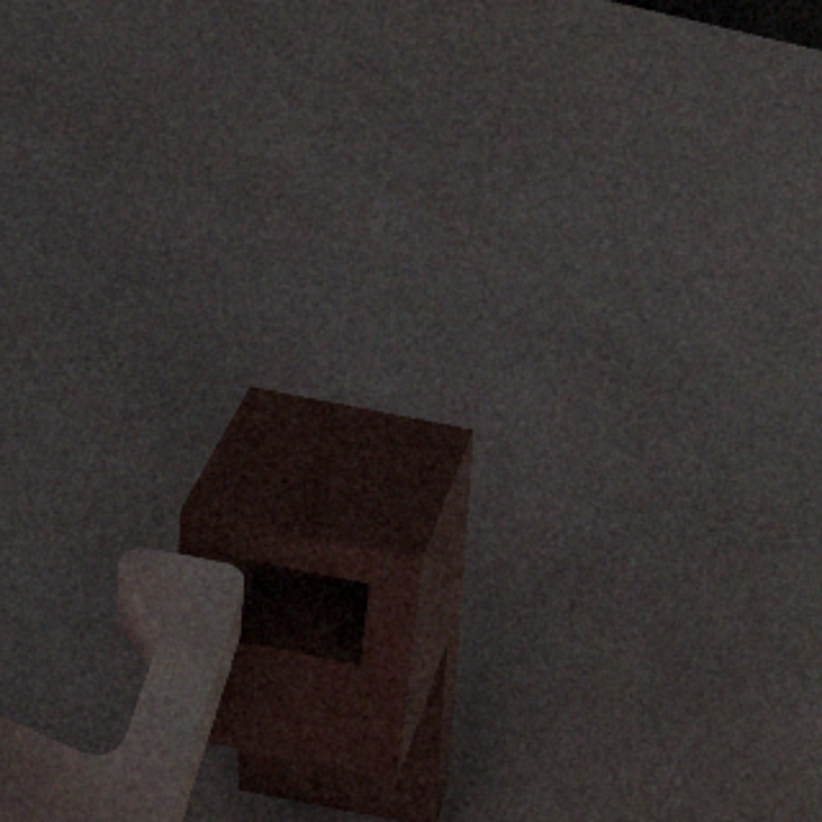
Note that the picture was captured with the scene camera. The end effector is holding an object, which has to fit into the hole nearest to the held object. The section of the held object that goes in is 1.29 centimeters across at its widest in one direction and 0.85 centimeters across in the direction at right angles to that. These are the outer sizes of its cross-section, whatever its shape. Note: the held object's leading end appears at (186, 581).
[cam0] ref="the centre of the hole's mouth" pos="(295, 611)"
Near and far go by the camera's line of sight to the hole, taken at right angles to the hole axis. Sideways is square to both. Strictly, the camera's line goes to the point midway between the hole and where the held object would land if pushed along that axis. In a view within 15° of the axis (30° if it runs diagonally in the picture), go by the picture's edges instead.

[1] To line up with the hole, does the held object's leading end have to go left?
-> no

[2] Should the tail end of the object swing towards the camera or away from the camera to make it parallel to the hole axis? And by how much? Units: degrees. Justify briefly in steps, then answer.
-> If it were straight, the object would be seen about 38° from end-on
It's seen about 51° from end-on
Its tail end leans 51 - 38 = 13° away from the camera, so its leading end points towards the camera
Answer: towards, 13°

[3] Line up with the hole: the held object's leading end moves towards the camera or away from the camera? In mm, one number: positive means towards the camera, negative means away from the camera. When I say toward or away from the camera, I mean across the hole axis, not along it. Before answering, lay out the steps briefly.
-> Leading end at (186, 581), hole at (295, 611)
Gap along the axis ≈ 9.1 mm
Pushed straight in, it lands at (211, 534)
Its miss has a component of 33.6 px towards the camera
Scale that way ≈ 7.45 px/mm
Offset = 33.6 / 7.45 = 4.5 mm
Answer: -4.5

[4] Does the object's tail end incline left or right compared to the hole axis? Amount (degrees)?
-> right, 7°

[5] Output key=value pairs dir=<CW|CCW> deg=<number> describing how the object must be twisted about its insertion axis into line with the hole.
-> dir=CCW deg=3

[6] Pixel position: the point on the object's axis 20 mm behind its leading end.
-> (135, 733)

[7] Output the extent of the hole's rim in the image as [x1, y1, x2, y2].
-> [223, 556, 369, 665]

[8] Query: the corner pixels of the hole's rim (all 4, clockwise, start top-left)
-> (229, 556), (369, 583), (360, 665), (223, 638)

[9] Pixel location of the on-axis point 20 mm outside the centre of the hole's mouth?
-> (244, 721)

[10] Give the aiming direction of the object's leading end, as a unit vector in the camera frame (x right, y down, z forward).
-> [0.09, -0.69, 0.72]

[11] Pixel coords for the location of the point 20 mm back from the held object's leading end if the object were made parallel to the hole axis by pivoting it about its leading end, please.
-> (125, 695)
